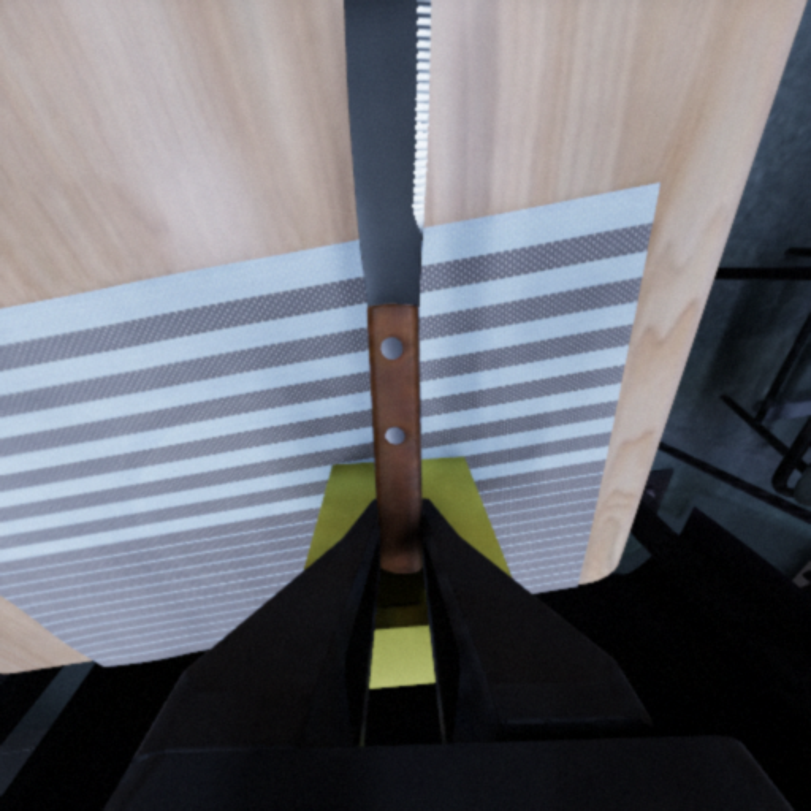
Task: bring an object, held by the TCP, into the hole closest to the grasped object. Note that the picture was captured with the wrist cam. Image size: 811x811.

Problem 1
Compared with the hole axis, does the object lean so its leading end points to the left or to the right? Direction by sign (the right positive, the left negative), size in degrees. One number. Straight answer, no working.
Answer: -1

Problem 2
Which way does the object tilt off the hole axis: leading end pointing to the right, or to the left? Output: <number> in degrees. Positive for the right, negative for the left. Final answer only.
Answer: -1

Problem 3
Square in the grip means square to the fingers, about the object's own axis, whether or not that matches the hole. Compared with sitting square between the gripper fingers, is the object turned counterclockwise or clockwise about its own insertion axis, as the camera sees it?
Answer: Clockwise

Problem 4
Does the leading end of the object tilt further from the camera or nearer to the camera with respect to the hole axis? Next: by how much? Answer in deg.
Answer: 5° nearer

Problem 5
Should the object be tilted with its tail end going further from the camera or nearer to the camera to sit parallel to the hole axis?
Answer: nearer

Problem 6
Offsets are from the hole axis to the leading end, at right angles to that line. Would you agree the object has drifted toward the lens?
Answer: No

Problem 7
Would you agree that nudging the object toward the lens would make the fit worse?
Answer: No

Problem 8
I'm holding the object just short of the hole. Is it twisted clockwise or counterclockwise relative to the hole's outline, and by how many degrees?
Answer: Clockwise, 9 degrees.

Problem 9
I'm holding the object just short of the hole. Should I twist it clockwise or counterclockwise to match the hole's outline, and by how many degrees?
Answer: Counterclockwise, 9 degrees.

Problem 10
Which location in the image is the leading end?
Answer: [401, 562]

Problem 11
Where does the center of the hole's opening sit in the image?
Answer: [398, 582]

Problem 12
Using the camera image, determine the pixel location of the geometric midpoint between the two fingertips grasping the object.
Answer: [401, 510]

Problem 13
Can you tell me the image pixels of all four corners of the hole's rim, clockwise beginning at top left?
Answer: [371, 563], [424, 559], [430, 604], [368, 609]

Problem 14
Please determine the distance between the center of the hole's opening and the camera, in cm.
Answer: 12.9 cm

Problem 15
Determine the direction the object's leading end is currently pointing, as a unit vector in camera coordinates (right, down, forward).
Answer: [0.02, 0.92, 0.39]

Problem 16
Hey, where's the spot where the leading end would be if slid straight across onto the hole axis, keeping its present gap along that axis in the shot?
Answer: [398, 578]

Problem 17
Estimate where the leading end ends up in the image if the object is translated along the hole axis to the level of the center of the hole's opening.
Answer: [401, 566]
